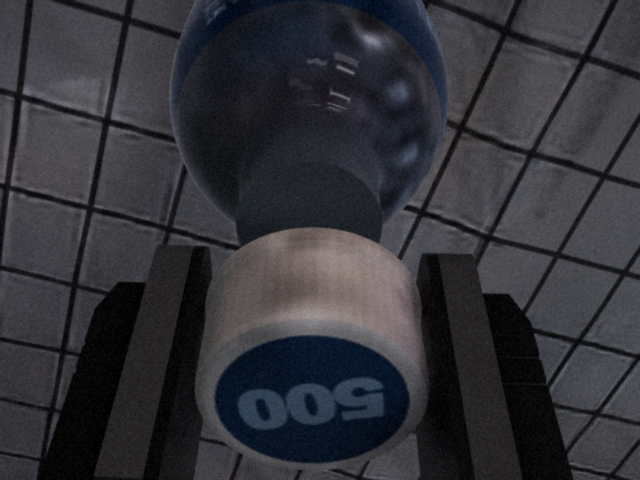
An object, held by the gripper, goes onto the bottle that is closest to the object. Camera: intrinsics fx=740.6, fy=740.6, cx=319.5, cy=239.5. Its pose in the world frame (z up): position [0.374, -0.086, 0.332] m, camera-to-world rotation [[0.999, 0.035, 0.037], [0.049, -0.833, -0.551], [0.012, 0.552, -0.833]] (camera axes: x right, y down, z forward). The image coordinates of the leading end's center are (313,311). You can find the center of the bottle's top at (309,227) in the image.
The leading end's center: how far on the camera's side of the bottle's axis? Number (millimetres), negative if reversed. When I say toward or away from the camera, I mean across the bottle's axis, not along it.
-0.2
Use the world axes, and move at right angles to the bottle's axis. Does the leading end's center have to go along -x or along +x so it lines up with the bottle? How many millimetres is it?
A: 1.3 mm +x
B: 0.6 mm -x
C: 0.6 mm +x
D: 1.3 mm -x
B
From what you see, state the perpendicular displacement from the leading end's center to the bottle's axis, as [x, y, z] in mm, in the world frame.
[-0.6, 0.2, 0.0]
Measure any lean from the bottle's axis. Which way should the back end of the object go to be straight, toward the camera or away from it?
Toward the camera, by 4°.
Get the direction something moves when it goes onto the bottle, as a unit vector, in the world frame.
[0.00, 0.00, -1.00]
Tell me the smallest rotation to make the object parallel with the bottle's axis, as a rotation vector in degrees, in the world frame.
[-4, 1, 0]
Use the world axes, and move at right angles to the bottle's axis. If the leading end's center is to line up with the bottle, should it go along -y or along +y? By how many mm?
+y, 0.2 mm
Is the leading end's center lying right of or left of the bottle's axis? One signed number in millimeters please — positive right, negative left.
0.6
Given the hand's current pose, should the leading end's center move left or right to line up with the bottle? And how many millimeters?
left, 0.6 mm
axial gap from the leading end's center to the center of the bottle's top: 22.6 mm
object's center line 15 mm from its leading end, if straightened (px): (313,385)
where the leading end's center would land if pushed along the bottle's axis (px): (312,228)
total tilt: 4°
